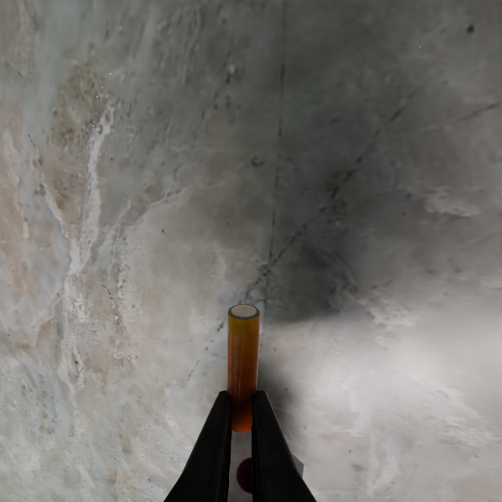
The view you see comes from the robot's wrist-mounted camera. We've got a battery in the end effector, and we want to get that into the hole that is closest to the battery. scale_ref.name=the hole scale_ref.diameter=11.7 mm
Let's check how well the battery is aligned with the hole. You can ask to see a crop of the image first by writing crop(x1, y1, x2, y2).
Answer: crop(140, 282, 360, 502)
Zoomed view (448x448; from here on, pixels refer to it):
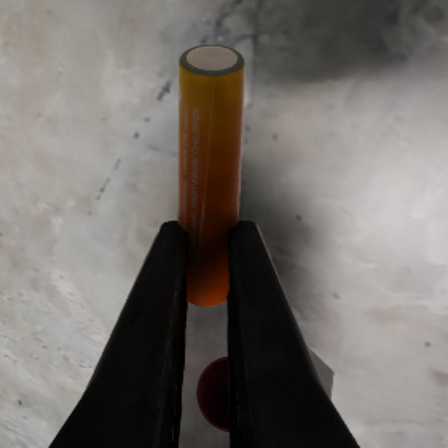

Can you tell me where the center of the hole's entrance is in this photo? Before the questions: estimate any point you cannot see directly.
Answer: (232, 392)

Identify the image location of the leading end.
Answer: (206, 287)

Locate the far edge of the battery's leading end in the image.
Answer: (207, 263)

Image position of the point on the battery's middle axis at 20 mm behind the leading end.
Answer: (208, 190)

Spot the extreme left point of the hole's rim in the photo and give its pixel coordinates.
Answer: (199, 390)

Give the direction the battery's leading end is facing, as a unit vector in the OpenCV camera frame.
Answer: [-0.03, 0.96, 0.27]

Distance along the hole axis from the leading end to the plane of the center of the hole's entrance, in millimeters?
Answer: 19.7 mm

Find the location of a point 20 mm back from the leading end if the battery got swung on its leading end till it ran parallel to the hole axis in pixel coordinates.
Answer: (209, 191)

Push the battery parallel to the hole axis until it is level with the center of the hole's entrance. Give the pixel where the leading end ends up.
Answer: (203, 371)

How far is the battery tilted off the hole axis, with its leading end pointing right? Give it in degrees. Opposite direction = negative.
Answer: +0.3

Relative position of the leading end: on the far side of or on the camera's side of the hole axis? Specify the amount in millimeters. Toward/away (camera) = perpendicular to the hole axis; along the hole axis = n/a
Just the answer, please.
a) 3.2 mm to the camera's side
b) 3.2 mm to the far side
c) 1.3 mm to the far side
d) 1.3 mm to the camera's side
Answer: b

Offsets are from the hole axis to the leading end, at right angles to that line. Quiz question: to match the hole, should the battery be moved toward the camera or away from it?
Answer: Toward it
